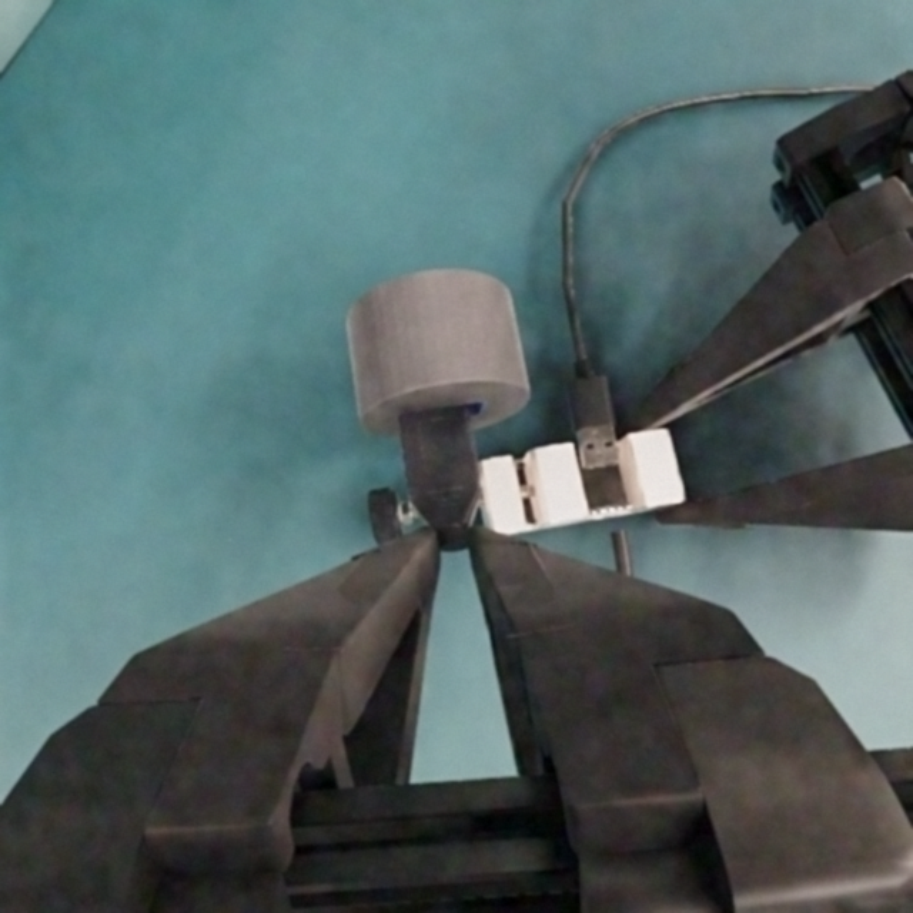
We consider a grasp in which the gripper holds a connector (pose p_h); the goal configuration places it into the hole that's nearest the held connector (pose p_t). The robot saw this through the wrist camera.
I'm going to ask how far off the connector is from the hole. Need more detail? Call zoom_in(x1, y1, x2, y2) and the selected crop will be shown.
zoom_in(330, 400, 550, 620)
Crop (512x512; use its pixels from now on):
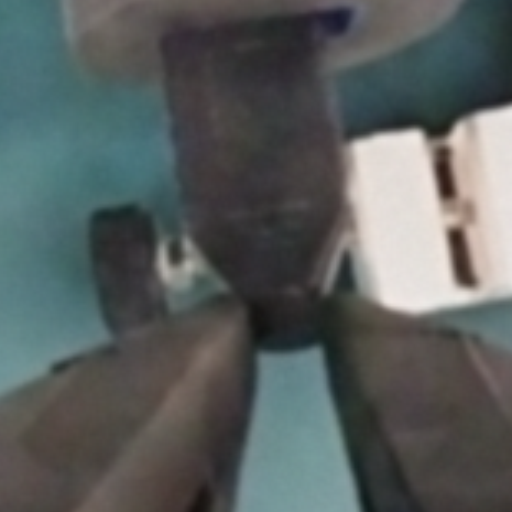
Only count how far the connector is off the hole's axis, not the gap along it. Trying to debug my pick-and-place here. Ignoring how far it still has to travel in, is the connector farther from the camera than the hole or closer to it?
Closer
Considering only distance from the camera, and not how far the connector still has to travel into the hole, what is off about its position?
It is too close to the camera
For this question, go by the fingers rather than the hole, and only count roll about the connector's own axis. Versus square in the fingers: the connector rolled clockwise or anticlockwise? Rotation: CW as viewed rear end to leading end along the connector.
clockwise
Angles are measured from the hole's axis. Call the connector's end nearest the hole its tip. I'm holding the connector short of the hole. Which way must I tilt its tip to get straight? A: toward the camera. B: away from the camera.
A
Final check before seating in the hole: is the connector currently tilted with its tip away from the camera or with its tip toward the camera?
It is tilted with its tip 11° away from the camera.
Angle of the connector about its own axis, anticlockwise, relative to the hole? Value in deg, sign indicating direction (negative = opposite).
2
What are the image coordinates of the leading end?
[238, 38]
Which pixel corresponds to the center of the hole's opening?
[269, 32]
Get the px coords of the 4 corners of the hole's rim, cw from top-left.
[183, 29], [357, 4], [348, 34], [186, 57]
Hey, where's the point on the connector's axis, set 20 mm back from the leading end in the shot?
[266, 207]
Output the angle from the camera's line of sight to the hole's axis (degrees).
73
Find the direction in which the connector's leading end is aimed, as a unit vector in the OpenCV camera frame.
[-0.16, -0.90, 0.41]
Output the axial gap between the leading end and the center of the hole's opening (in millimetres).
1
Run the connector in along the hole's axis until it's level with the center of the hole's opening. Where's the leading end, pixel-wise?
[236, 26]
